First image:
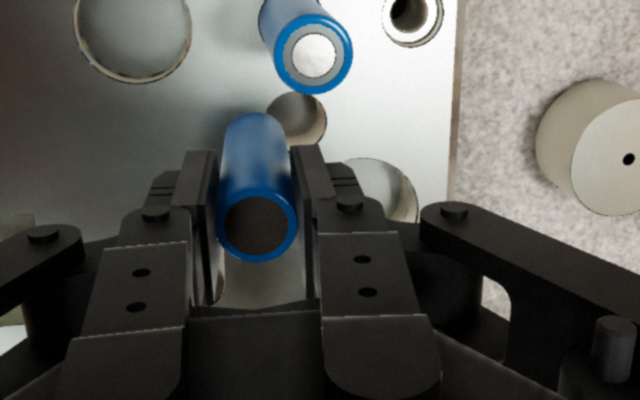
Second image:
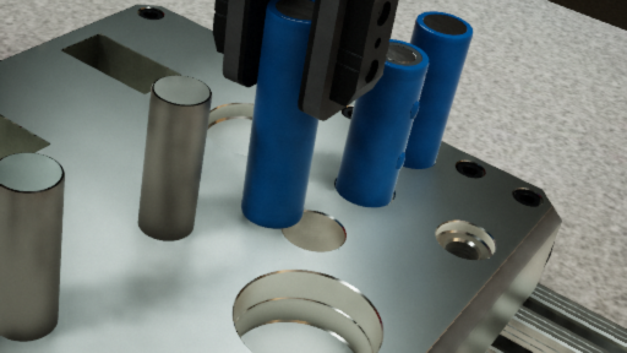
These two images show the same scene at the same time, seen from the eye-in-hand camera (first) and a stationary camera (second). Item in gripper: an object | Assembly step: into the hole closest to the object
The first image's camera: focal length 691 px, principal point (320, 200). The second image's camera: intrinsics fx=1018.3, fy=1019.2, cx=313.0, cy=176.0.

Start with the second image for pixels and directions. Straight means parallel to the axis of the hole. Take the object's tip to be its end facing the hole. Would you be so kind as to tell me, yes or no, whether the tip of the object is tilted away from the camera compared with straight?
No

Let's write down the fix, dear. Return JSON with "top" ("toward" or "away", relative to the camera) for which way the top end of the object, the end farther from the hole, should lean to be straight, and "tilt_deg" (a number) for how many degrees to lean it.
{"top": "toward", "tilt_deg": 3}

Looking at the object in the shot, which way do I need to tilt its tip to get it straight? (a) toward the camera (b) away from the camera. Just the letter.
b

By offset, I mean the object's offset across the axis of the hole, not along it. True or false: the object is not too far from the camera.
False

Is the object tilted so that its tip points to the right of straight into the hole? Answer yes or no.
yes

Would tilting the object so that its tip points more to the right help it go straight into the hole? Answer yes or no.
no

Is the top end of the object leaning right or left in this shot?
Left.

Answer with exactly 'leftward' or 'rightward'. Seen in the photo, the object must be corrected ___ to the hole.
rightward

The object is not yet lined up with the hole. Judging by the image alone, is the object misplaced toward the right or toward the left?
Toward the left
